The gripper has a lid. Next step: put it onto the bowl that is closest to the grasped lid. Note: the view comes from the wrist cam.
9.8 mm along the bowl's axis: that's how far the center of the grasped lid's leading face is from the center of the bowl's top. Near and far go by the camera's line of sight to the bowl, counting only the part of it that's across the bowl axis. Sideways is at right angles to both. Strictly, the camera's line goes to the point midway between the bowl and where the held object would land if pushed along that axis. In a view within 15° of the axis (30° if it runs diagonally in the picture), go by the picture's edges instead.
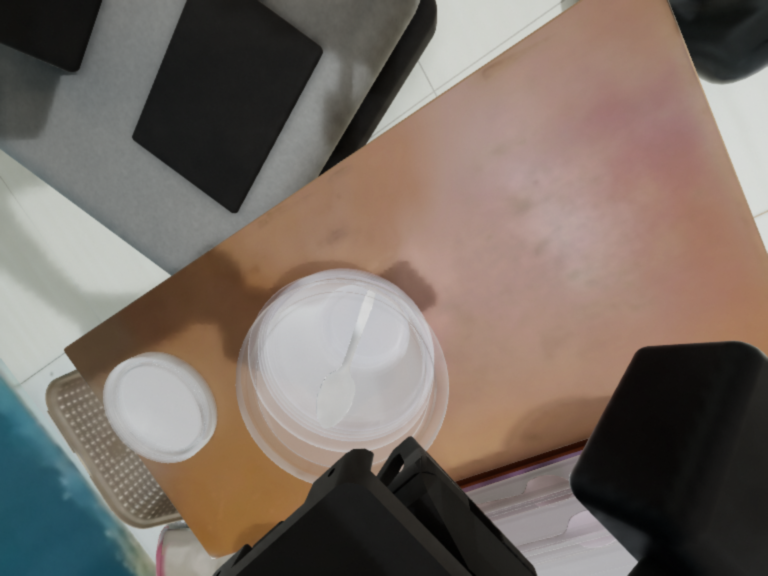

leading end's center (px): [342, 382]
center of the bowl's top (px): [335, 369]
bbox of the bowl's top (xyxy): [247, 274, 433, 453]
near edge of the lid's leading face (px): [396, 294]
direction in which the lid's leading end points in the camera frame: [0.06, -0.08, 0.99]
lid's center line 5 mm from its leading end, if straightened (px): [339, 387]
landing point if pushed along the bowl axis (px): [346, 374]
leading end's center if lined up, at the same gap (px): [330, 377]

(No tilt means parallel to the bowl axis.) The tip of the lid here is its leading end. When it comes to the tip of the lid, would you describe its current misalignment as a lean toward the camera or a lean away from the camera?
Away

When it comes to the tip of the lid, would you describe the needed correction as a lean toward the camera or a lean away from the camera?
Toward

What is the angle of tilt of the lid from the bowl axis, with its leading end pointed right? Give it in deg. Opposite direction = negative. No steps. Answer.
-1
